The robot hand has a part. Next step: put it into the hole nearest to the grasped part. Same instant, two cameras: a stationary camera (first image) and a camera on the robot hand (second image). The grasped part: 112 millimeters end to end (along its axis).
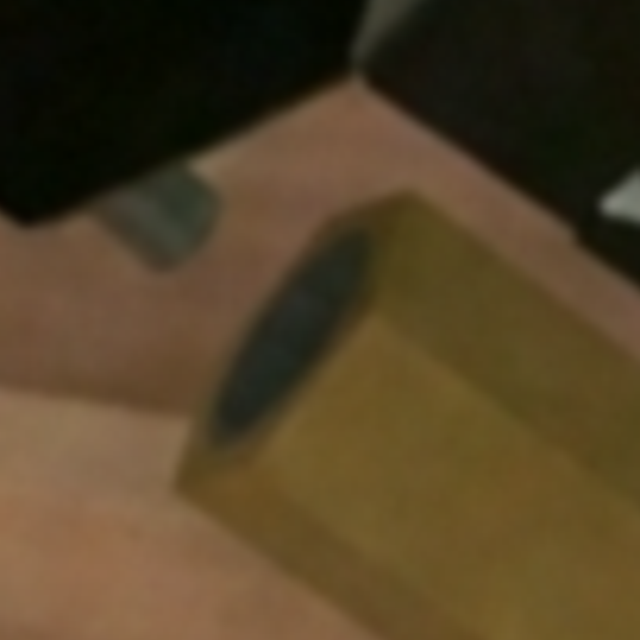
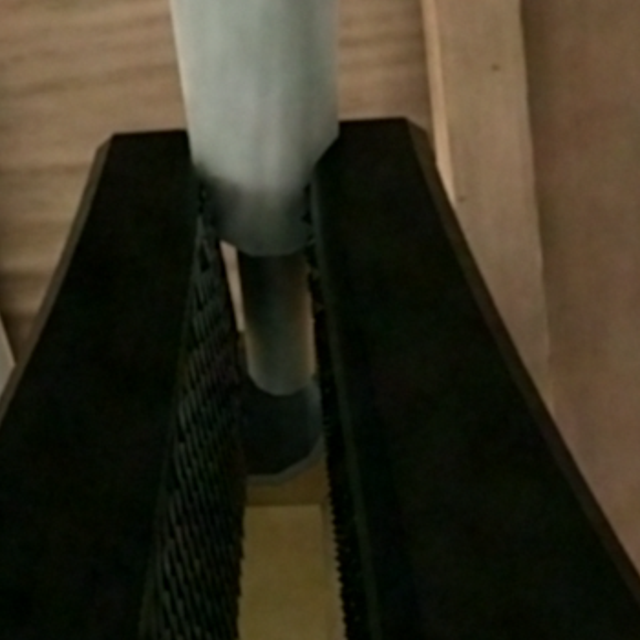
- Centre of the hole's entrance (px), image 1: [288, 338]
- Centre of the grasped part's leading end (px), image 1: [190, 236]
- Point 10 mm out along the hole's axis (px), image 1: [112, 209]
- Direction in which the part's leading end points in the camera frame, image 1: [0.71, 0.61, 0.34]
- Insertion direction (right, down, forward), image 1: [0.78, 0.56, 0.28]
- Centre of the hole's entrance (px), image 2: [257, 413]
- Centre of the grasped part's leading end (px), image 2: [281, 366]
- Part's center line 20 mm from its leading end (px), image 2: [270, 217]
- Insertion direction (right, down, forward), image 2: [0.06, 0.69, 0.72]
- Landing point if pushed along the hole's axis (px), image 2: [284, 409]
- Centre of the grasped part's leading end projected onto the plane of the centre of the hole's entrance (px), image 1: [293, 312]

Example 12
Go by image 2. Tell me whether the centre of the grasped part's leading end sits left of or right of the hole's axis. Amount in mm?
2 mm right

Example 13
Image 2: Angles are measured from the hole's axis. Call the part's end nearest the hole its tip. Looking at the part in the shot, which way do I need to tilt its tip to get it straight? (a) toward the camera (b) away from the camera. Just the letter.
a

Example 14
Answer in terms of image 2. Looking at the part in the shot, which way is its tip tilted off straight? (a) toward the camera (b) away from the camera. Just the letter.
b
